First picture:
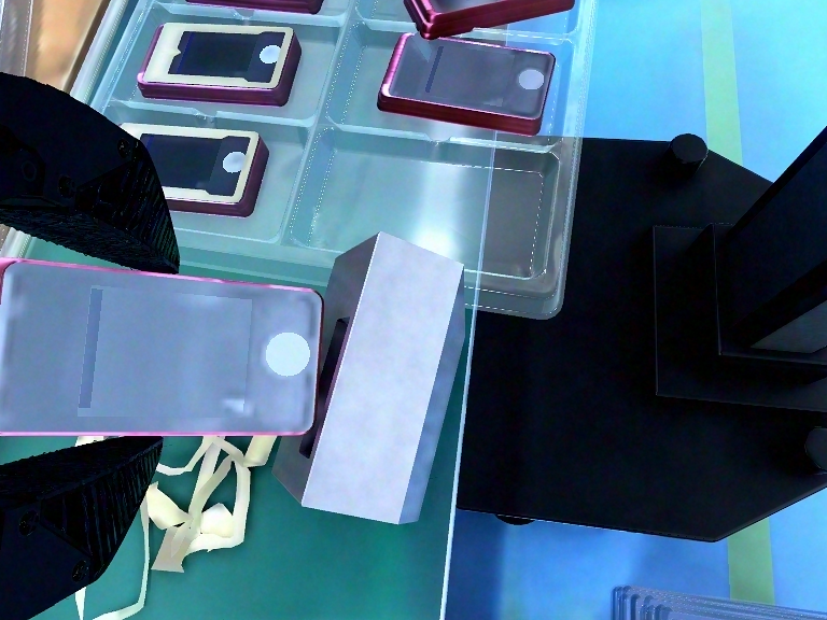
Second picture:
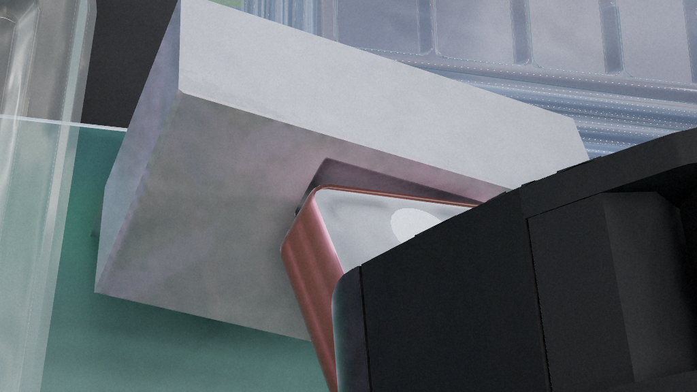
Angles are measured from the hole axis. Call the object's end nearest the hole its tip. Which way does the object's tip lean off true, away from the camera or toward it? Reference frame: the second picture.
Toward

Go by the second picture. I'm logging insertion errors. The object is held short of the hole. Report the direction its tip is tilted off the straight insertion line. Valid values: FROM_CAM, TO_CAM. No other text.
TO_CAM

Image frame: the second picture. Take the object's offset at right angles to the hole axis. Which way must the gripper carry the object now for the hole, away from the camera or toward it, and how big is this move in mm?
Away from the camera, 5.8 mm.

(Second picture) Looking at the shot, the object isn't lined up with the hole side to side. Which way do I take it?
Right

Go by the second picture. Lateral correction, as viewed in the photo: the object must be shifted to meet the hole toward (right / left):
Right

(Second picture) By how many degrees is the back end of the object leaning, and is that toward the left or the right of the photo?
11°, toward the right.
